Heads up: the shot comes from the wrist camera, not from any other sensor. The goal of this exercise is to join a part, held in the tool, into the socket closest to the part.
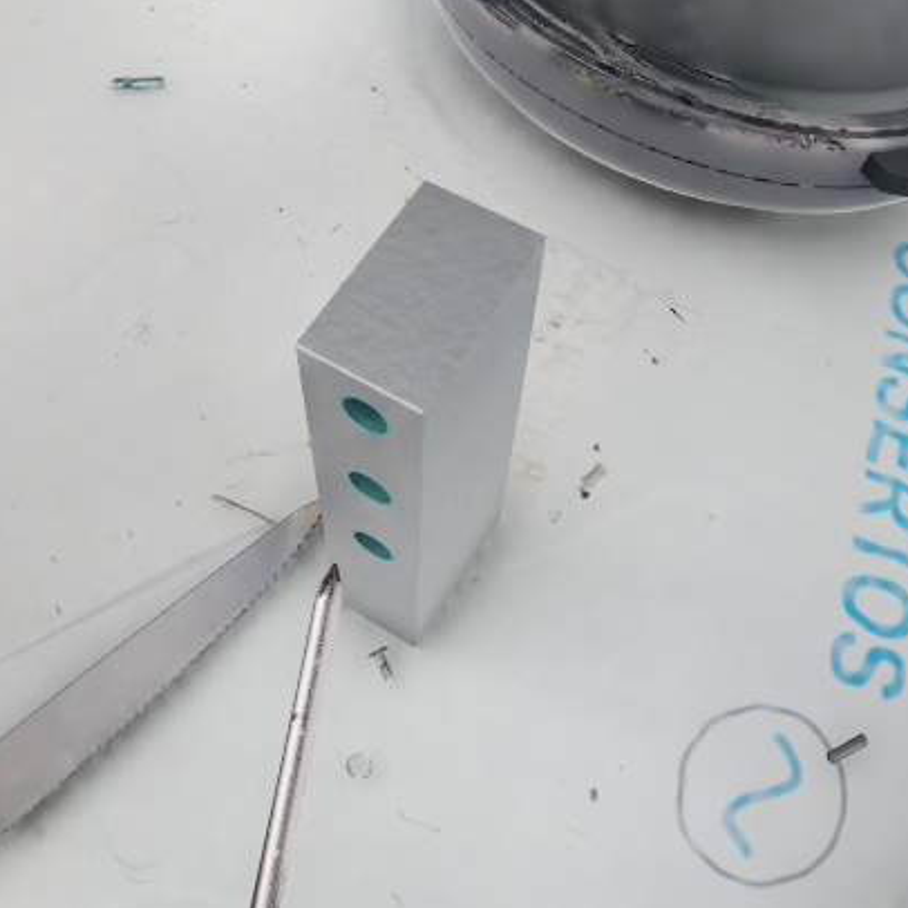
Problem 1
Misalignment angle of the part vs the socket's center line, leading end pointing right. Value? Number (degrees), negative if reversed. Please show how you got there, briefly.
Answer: Leading end at (335, 564)
50 mm back along its center line: (274, 857)
If it were straight, that would be at (161, 808)
The difference has a component of 121.1 px right
At about 6.21 px/mm, that's 121.1 / 6.21 = 19.5 mm
Its tail end leans asin(19.5 / 50) = 23° that way, so its leading end points left
=> -23
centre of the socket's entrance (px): (369, 488)
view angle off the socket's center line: 69 deg
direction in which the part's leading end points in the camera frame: [0.21, -0.94, 0.27]
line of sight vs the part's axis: 75 deg
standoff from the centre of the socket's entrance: 14.8 mm
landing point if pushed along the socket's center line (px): (383, 497)
